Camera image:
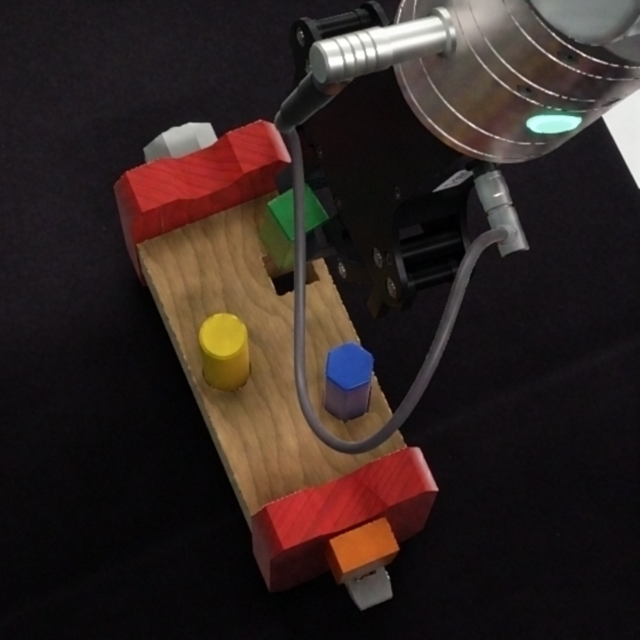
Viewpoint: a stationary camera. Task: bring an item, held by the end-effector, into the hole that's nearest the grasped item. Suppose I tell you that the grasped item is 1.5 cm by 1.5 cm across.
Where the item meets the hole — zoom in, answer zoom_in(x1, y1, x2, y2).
zoom_in(200, 150, 360, 310)
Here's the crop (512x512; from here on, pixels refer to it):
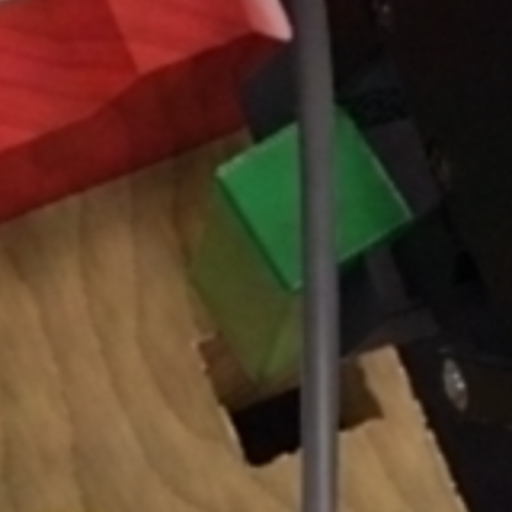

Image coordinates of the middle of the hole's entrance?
[288, 379]

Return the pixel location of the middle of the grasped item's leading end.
[278, 296]

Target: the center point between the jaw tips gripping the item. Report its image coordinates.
[364, 202]

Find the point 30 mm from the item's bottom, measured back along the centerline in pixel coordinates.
[297, 243]

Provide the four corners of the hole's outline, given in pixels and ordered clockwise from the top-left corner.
[194, 342], [326, 291], [381, 416], [249, 468]

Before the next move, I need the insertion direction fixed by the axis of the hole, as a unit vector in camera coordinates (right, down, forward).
[-0.02, 0.29, 0.96]

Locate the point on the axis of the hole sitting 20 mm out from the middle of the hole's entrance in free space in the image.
[290, 320]

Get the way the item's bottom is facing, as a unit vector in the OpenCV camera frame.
[-0.08, 0.15, 0.99]

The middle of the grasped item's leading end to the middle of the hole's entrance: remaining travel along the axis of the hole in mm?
6.4 mm

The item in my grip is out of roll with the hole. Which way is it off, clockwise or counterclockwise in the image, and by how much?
Counterclockwise, by 9.8°.

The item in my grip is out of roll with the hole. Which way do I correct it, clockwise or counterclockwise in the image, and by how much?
Clockwise, by 9.8°.

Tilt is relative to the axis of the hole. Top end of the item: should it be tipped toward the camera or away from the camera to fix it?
away

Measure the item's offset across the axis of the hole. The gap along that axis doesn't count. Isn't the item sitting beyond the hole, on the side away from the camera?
Yes

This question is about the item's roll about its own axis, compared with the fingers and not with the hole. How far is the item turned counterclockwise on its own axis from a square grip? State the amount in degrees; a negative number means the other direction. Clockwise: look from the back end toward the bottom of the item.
12.7

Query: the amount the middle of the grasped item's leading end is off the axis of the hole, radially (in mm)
7.4 mm
